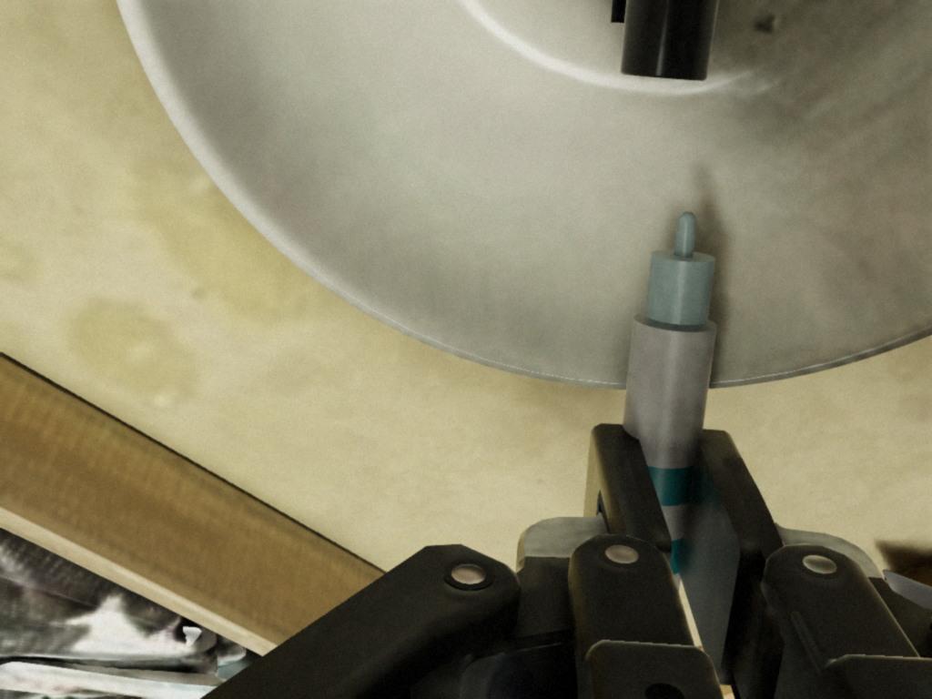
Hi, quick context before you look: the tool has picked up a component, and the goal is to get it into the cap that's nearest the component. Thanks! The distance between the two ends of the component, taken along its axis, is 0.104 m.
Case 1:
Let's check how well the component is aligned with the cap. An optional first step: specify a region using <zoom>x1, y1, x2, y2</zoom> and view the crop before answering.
<zoom>462, 0, 932, 470</zoom>
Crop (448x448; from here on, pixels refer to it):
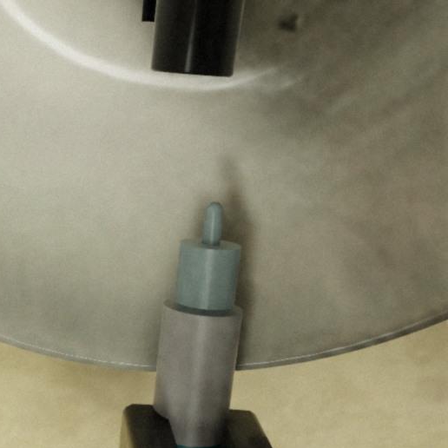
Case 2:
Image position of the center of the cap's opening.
(191, 73)
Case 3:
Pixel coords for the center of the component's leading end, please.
(215, 201)
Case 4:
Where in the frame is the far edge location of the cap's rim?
(191, 73)
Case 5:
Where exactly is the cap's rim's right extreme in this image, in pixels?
(227, 76)
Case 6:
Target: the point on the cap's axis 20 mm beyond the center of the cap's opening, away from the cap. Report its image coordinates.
(175, 206)
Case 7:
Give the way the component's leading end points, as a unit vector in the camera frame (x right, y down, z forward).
[0.06, -0.96, -0.27]
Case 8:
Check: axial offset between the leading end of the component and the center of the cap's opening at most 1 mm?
no
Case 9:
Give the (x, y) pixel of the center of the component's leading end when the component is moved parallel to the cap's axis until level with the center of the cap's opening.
(232, 76)
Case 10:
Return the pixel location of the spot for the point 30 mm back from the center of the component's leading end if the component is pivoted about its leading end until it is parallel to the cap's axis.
(191, 385)
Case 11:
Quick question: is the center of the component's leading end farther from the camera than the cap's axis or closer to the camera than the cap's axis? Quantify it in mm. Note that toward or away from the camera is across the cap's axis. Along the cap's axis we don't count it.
Can't tell exactly from this view: somewhere between 9.0 mm closer and 14.0 mm farther. I'd look again from closer, or from another side.
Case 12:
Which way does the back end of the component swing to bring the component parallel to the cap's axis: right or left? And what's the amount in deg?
left, 1°
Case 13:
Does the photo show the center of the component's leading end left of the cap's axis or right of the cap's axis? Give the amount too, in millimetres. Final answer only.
right, 6.0 mm
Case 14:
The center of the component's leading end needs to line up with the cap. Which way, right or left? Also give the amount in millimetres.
left, 6.0 mm
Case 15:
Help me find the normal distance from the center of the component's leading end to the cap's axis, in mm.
6.1 mm
